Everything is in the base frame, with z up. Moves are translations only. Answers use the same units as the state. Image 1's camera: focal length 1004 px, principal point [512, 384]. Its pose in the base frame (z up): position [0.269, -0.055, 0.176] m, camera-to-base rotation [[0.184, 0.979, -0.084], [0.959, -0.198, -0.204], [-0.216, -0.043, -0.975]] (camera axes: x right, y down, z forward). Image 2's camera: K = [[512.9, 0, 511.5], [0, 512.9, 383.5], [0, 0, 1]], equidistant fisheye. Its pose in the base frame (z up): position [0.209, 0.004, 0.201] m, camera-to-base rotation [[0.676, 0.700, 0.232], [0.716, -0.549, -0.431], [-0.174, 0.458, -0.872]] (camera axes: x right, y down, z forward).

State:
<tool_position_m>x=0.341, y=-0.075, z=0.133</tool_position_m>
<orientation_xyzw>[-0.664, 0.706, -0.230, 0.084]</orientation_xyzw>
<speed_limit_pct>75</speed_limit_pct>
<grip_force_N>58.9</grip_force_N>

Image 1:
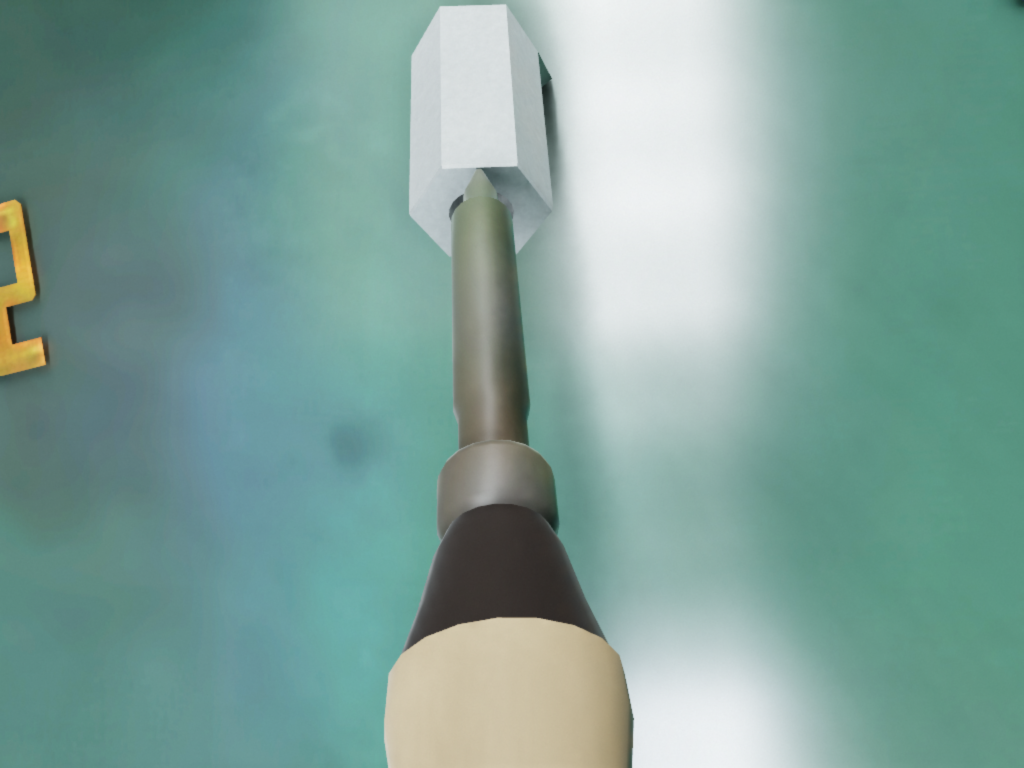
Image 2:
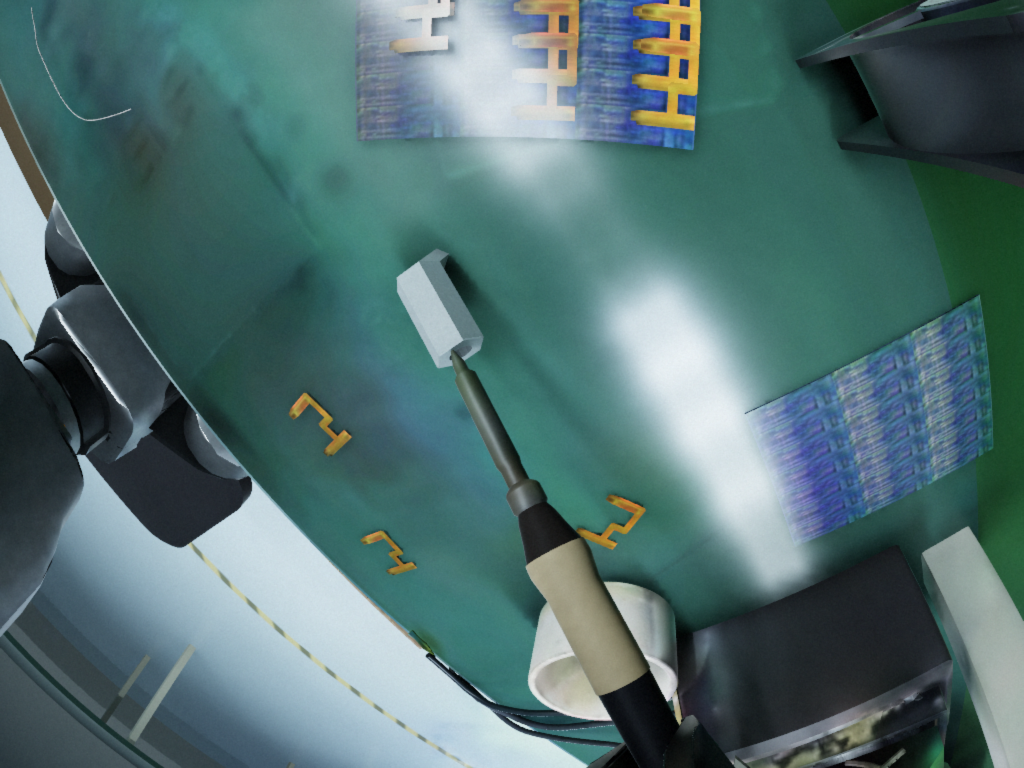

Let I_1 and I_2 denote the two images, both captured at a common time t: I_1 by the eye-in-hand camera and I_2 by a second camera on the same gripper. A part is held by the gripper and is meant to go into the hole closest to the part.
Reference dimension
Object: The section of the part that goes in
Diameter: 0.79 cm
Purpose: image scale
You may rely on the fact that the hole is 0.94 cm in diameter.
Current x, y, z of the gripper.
x=0.341, y=-0.075, z=0.133
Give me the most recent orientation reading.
[-0.664, 0.706, -0.230, 0.084]
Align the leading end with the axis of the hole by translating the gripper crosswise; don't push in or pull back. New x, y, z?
x=0.345, y=-0.077, z=0.126
